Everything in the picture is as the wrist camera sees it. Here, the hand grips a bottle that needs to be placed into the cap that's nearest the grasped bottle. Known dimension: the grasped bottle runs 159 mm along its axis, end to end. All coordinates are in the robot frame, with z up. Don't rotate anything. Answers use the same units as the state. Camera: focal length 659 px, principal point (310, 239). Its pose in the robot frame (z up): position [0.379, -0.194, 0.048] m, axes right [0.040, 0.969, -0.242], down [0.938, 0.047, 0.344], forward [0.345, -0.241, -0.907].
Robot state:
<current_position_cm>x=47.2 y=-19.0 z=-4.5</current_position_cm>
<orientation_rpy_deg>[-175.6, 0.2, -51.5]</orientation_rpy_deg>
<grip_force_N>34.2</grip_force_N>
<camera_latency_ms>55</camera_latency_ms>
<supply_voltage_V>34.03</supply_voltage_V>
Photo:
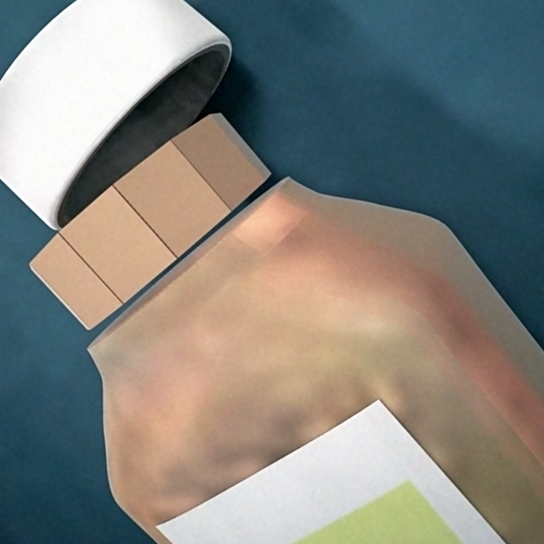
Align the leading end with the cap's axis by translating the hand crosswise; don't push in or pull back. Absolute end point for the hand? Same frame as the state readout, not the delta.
x=47.1 y=-18.9 z=-5.8
